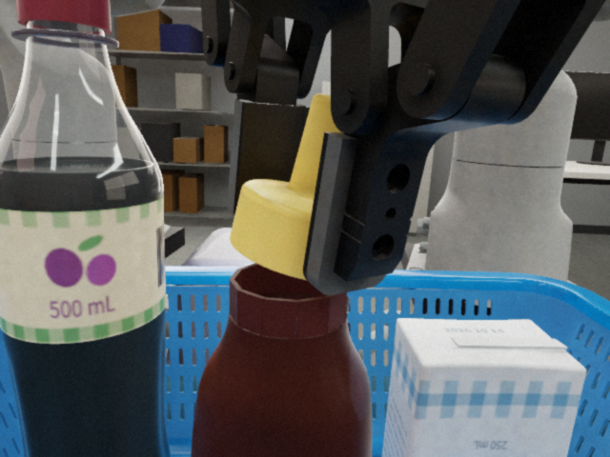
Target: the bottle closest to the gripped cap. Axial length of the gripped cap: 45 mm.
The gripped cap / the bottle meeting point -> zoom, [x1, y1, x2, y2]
[180, 90, 450, 360]
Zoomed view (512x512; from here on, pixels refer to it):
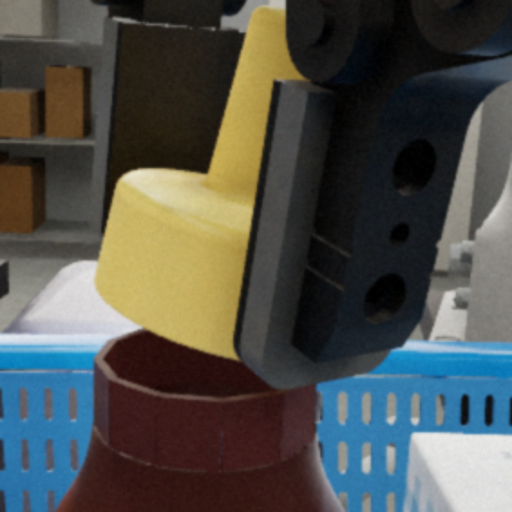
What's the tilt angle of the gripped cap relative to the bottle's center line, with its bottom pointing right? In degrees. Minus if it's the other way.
-13
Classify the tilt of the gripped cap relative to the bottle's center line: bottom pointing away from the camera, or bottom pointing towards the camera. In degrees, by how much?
Away, 1°
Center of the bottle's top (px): [207, 357]
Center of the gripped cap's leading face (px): [223, 309]
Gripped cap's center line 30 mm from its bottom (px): [276, 118]
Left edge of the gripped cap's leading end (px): [94, 276]
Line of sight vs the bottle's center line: 70°
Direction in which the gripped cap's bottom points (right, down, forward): [-0.26, 0.93, 0.25]
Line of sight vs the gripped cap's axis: 72°
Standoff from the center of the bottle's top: 7 mm
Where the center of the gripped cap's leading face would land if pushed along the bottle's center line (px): [221, 354]
